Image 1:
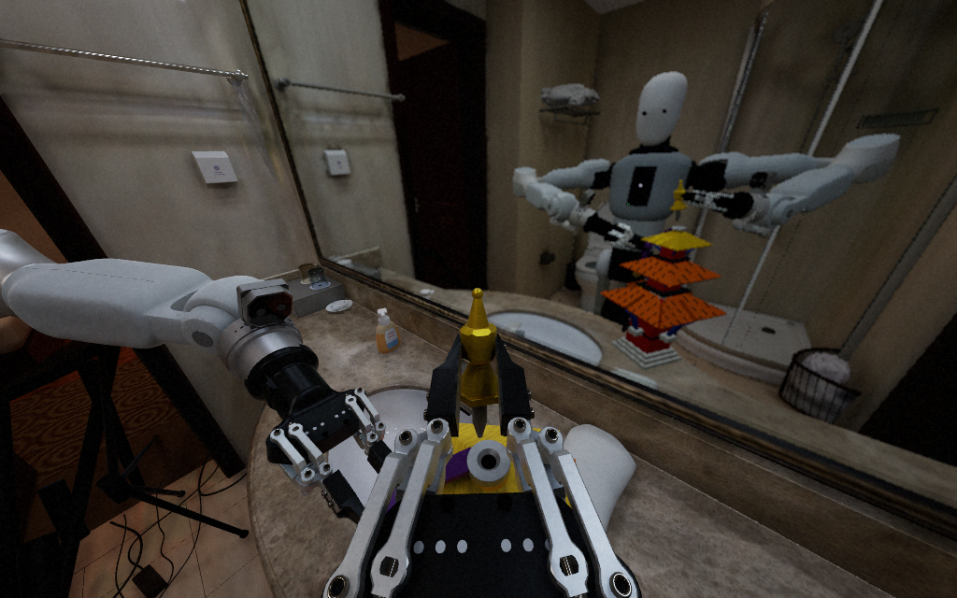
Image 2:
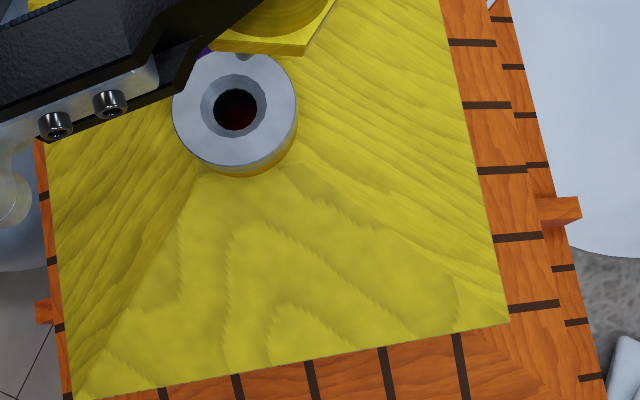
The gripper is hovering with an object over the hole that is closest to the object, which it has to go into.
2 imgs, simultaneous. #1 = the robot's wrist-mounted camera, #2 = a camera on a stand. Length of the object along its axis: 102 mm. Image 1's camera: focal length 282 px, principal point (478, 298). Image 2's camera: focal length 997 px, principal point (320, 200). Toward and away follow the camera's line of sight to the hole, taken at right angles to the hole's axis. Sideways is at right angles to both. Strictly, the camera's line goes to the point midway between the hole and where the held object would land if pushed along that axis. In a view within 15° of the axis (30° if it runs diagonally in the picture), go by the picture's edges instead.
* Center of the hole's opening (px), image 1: (488, 459)
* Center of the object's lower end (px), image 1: (479, 436)
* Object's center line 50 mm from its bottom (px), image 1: (478, 368)
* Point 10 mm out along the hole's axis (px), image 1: (488, 449)
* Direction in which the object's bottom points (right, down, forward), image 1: [0.02, 0.97, 0.23]
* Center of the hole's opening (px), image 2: (233, 105)
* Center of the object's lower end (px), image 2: (243, 53)
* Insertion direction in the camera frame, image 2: [0.07, 0.23, 0.97]
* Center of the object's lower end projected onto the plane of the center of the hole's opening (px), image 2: (252, 77)
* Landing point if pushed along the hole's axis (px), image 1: (480, 450)
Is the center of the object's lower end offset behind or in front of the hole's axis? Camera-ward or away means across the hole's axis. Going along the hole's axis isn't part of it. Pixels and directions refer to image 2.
Behind
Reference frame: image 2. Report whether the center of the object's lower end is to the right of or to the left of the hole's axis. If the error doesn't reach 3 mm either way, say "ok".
Right
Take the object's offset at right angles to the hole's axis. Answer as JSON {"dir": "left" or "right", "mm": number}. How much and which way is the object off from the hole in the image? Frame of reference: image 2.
{"dir": "right", "mm": 7}
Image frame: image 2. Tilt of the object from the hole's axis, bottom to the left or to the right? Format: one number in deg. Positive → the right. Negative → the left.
-13
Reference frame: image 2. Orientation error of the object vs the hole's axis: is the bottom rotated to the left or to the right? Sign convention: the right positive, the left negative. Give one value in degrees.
-13
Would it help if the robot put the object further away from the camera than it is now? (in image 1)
No
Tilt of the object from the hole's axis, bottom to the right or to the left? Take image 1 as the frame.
Left
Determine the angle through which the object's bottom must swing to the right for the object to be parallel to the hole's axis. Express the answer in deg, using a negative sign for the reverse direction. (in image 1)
2
